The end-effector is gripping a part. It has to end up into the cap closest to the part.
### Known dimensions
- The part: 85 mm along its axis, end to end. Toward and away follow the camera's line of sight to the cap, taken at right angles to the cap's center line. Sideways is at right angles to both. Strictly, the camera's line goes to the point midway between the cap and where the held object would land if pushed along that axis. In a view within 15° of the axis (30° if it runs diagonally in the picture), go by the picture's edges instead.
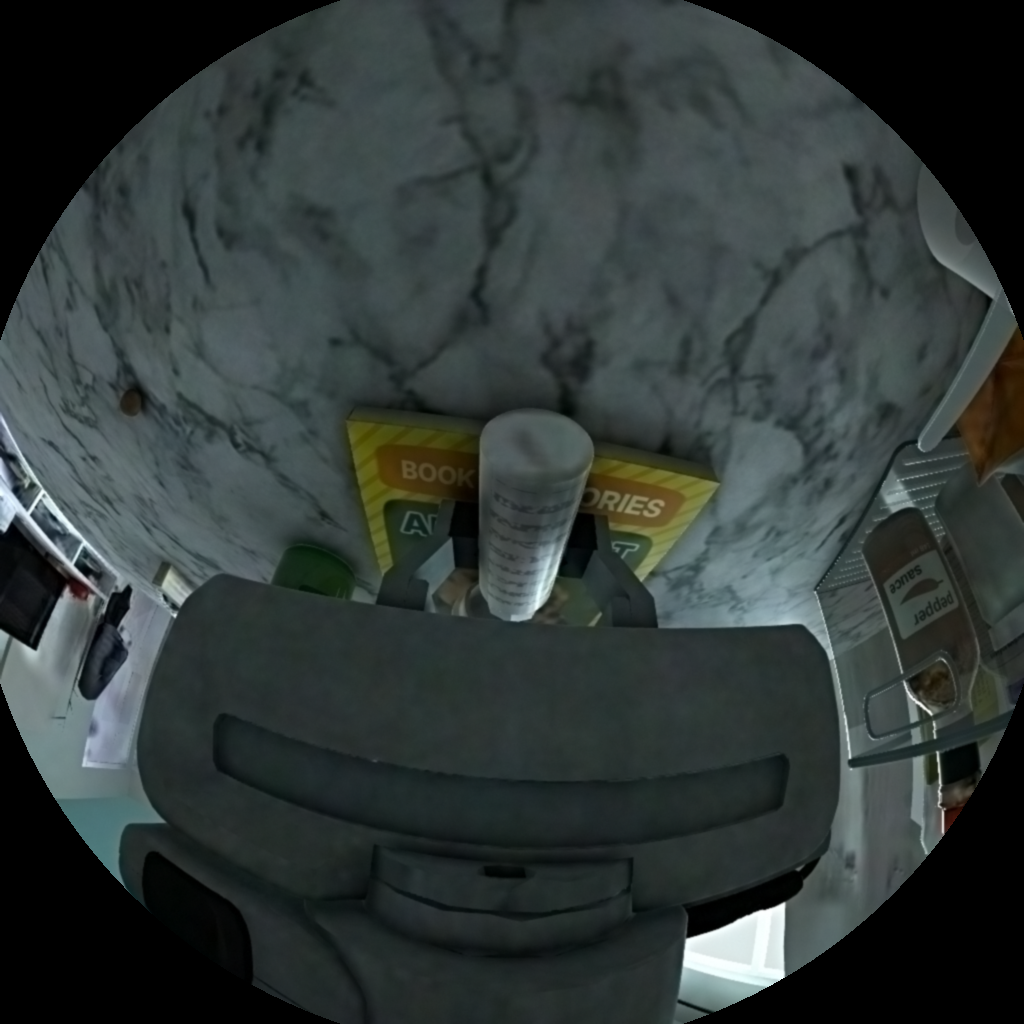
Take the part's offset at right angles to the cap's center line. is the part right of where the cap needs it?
yes
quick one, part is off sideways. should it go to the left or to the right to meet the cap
to the left
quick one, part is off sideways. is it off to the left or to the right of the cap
to the right
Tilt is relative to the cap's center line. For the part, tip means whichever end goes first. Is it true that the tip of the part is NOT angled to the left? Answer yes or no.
yes
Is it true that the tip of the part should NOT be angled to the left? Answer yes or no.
no
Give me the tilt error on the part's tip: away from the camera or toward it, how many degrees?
Away from the camera, 8.3°
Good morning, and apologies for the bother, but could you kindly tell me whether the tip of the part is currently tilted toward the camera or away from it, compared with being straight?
Away
